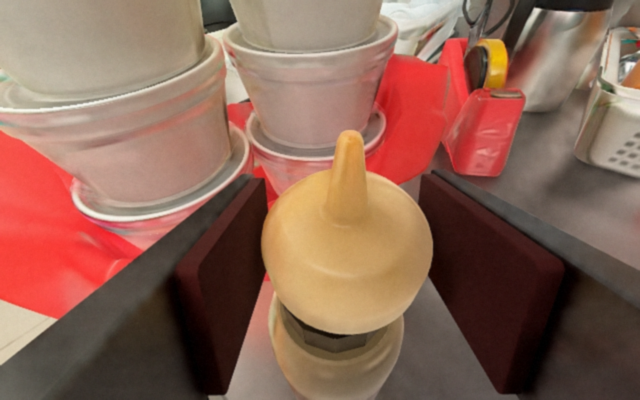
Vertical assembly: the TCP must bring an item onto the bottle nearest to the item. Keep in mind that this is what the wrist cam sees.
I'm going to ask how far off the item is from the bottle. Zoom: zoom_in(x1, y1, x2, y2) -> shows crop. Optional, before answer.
zoom_in(210, 80, 530, 400)
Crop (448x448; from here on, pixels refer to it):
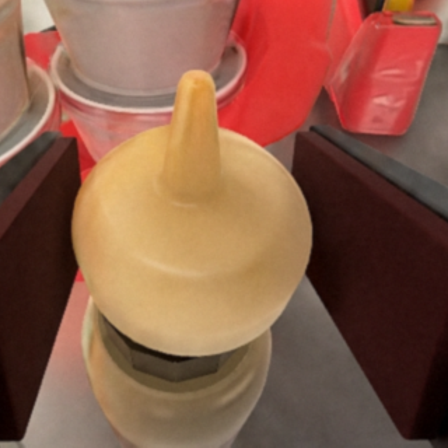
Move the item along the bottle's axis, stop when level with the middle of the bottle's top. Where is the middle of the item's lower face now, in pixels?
(185, 279)
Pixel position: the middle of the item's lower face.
(187, 245)
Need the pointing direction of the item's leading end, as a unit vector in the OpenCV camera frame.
[0.04, 0.65, 0.75]
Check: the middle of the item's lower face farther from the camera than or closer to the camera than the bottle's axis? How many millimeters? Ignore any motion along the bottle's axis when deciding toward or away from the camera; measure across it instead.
0 mm
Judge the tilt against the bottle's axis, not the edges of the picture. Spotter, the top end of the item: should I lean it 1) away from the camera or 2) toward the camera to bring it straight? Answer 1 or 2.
1
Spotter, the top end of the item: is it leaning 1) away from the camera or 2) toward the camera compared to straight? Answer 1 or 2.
2
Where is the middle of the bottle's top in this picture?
(175, 277)
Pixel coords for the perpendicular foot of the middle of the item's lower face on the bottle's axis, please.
(175, 243)
